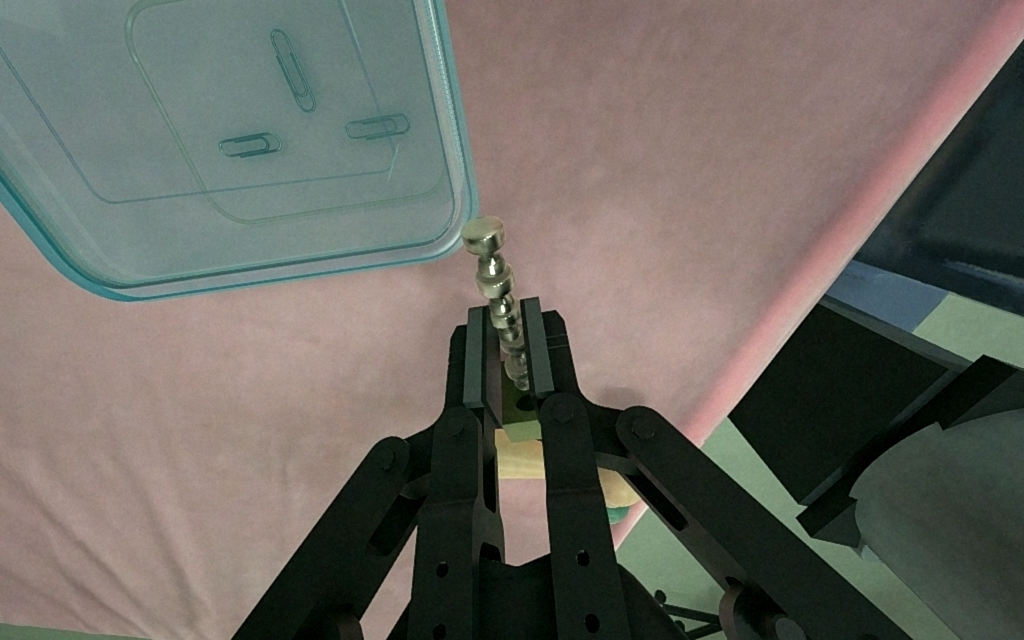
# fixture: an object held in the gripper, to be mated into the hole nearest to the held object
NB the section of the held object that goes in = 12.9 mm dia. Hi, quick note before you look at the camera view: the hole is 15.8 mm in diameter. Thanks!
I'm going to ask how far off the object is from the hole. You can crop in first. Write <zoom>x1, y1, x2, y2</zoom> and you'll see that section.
<zoom>460, 310, 600, 450</zoom>
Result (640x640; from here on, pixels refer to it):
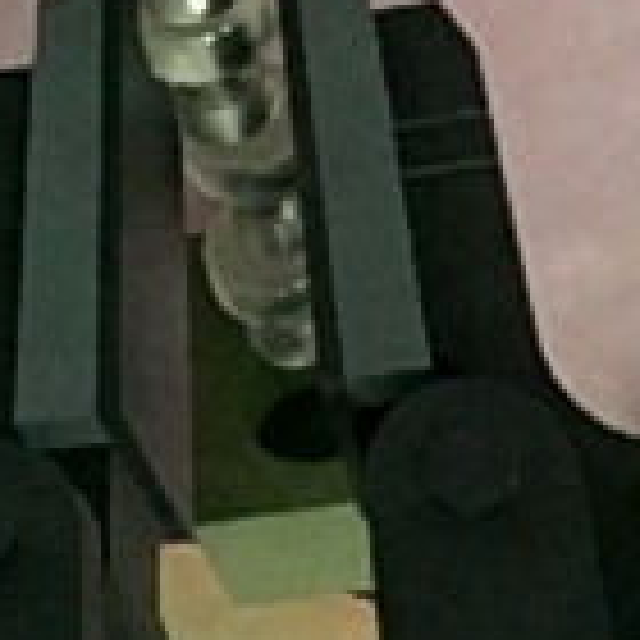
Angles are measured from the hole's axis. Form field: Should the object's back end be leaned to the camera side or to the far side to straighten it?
The back end should be leaned 14° to the camera side.
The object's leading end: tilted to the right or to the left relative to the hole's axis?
Right
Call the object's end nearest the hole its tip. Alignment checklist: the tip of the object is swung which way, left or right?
right
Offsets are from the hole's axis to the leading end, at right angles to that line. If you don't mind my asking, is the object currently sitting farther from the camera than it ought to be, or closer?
farther
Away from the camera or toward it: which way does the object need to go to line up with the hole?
toward
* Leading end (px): (298, 334)
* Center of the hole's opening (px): (308, 386)
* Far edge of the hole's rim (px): (292, 314)
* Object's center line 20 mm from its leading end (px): (264, 213)
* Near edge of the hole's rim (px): (325, 461)
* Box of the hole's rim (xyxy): [231, 313, 385, 462]
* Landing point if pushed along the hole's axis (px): (302, 352)
